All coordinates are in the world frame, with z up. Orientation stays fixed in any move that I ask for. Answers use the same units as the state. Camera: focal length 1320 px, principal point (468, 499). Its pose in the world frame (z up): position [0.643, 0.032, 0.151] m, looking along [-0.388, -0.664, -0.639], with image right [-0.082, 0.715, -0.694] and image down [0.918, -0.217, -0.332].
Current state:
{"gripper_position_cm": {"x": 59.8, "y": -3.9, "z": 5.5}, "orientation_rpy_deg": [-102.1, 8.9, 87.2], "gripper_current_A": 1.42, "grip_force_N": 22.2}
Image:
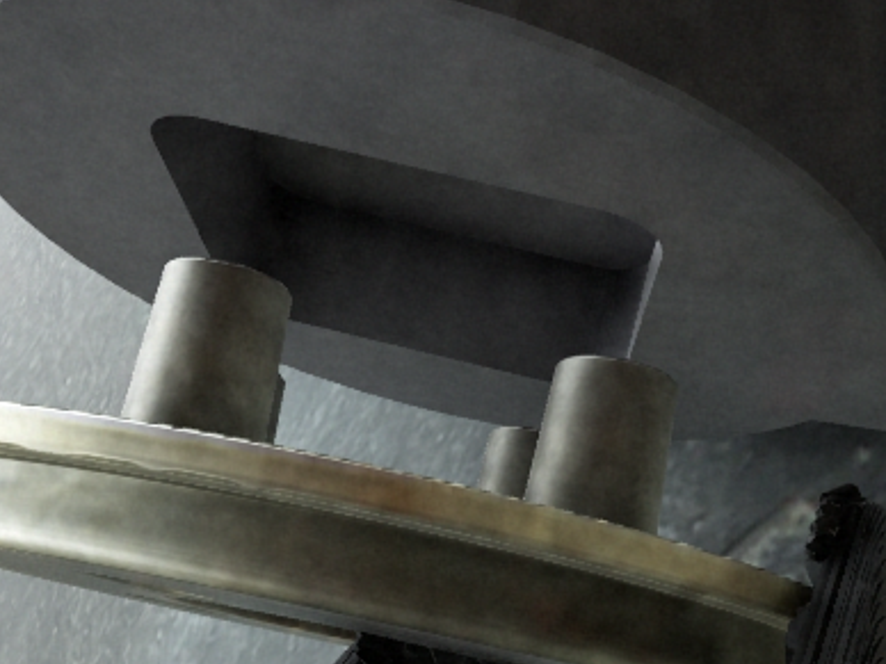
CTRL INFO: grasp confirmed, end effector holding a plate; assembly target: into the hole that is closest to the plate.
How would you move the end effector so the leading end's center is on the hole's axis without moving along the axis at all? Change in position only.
{"x": -0.1, "y": -0.6, "z": -0.2}
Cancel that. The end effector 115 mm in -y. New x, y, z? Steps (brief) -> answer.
Now at {"x": 59.8, "y": -3.9, "z": 5.5}
Move by {"x": 0.0, "y": -11.5, "z": 0.0}
x: 59.8 + 0.0 = 59.8
y: -3.9 - 11.5 = -15.4
z: 5.5 + 0.0 = 5.5
Answer: {"x": 59.8, "y": -15.4, "z": 5.5}
